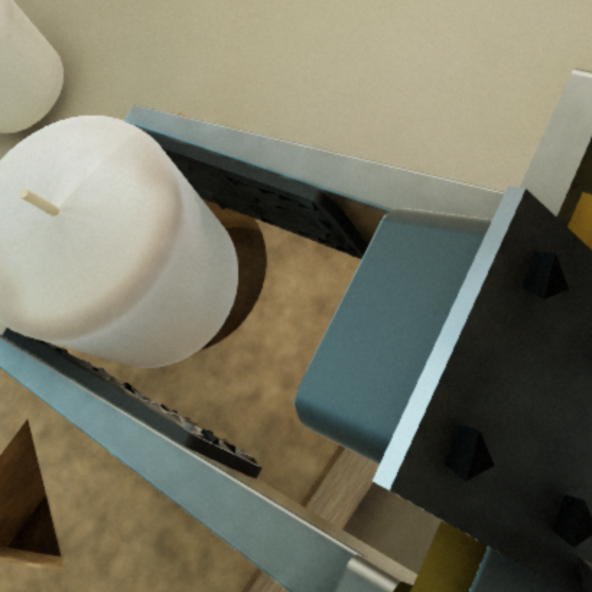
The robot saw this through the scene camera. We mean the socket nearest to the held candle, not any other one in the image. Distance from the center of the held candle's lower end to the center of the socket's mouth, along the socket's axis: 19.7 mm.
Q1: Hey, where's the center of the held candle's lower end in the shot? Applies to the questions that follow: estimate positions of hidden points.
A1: [161, 284]
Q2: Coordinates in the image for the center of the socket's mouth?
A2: [185, 267]
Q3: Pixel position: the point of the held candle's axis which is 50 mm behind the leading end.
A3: [26, 192]
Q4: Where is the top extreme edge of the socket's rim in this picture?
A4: [188, 188]
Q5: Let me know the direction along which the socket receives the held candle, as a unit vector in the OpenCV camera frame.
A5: [0.29, 0.39, 0.87]
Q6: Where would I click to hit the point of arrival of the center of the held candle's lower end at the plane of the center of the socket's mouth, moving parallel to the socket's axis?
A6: [198, 307]
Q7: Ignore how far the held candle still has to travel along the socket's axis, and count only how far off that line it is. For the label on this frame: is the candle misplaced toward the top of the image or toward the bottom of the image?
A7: Bottom
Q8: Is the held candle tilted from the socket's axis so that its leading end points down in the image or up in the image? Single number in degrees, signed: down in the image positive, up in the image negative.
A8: 1.3
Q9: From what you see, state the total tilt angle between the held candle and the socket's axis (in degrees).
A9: 1.3 degrees
